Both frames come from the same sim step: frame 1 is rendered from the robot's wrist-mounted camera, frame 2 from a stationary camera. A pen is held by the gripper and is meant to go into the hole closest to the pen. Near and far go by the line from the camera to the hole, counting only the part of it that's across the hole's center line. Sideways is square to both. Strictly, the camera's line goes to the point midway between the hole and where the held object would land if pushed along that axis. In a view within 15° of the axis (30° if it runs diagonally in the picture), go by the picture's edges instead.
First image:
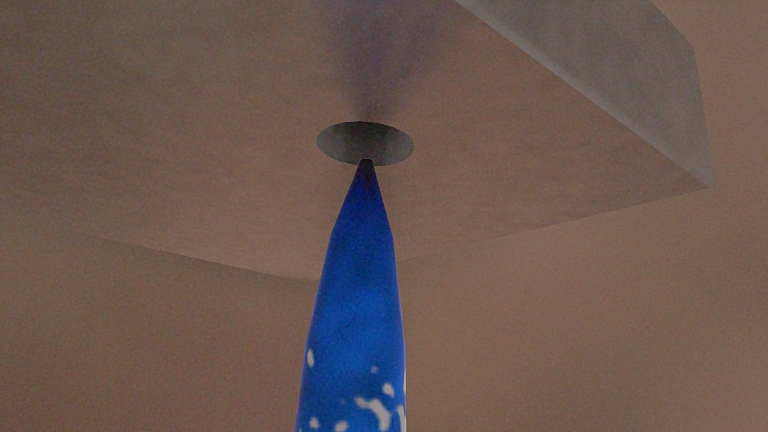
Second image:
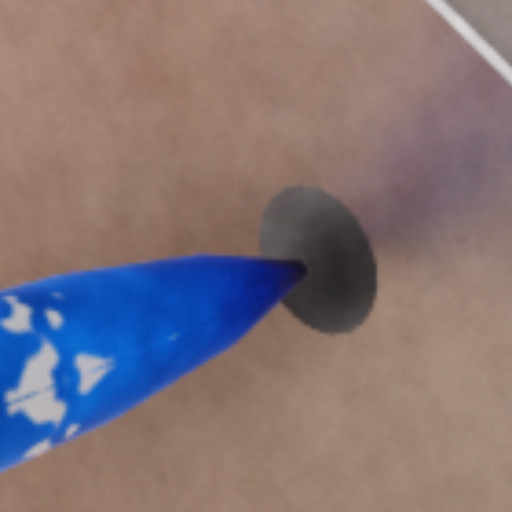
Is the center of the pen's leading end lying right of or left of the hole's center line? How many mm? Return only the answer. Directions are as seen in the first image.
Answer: 0.2 mm right
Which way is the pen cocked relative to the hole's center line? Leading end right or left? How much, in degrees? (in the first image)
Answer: 0.4° left
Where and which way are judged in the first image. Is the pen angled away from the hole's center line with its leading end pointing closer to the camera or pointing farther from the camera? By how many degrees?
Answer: 4.8° farther
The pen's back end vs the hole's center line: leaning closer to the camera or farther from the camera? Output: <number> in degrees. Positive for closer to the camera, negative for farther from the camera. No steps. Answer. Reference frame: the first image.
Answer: 4.8
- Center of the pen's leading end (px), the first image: (366, 161)
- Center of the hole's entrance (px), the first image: (365, 145)
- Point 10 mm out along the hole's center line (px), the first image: (359, 223)
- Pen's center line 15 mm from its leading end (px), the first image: (359, 280)
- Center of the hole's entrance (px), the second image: (316, 260)
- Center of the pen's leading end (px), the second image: (300, 269)
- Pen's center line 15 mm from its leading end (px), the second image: (156, 321)
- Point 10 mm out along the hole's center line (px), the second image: (225, 303)
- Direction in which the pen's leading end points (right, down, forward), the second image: [0.67, -0.18, 0.72]
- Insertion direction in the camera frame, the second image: [0.67, -0.26, 0.70]
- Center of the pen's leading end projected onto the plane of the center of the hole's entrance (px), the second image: (319, 260)
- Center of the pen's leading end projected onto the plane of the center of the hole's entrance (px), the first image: (367, 145)
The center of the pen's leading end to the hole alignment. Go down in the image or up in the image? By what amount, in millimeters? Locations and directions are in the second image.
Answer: 0.1 mm up
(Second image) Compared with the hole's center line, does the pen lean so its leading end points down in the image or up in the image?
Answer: Down
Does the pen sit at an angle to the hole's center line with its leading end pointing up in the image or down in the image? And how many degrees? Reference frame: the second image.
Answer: 4.1° down
